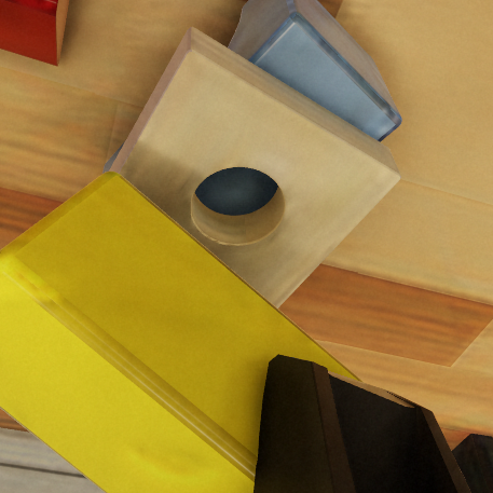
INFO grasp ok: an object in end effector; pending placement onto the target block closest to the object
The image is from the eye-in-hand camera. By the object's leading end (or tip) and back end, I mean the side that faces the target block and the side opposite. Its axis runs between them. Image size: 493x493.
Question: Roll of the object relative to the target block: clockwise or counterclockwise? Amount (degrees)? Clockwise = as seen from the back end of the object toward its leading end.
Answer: 1° clockwise
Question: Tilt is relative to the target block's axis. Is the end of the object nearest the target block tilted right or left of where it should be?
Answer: right
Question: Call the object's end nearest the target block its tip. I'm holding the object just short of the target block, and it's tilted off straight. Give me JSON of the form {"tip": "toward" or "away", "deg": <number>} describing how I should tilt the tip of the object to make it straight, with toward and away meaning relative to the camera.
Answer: {"tip": "toward", "deg": 9}
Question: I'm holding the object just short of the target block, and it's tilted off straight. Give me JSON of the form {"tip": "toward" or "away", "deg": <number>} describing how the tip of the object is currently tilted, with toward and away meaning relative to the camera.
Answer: {"tip": "away", "deg": 9}
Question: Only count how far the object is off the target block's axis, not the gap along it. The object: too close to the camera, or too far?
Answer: Too far
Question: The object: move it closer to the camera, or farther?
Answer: Closer
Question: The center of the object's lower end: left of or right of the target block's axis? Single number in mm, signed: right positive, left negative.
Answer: -4.8
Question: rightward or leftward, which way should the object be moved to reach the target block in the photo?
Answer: rightward
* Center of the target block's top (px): [235, 209]
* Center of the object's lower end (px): [213, 332]
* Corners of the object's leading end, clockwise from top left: [114, 161], [400, 407], [294, 470], [51, 267]
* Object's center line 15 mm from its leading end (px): [176, 388]
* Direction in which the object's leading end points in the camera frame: [0.39, -0.54, 0.75]
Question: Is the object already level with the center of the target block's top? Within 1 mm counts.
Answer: No
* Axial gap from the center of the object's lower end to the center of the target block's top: 19.9 mm
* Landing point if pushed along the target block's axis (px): [212, 259]
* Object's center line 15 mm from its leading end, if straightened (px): [215, 402]
